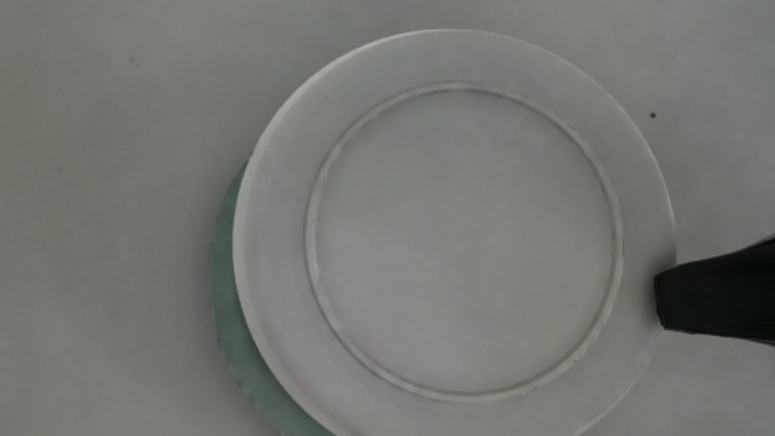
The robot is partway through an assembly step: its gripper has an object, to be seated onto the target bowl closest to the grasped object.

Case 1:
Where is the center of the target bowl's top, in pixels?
(406, 267)
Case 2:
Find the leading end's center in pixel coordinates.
(452, 239)
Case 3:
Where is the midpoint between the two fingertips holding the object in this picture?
(652, 298)
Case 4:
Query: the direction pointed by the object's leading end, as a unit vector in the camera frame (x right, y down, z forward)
[-0.02, 0.14, 0.99]
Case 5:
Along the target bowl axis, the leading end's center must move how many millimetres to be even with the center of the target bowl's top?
Unclear when looking along the axis: roughly 22 to 52 mm. A side view would settle it.
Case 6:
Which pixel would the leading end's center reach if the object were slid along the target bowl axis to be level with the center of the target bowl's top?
(437, 248)
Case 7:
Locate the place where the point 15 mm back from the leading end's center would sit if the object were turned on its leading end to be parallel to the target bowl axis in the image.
(461, 234)
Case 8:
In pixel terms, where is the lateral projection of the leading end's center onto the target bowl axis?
(418, 260)
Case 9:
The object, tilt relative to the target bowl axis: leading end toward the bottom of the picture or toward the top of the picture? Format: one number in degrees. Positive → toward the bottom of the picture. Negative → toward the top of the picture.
-5
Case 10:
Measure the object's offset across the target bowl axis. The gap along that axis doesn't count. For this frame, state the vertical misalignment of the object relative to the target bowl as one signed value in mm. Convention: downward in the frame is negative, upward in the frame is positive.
+9.0 mm
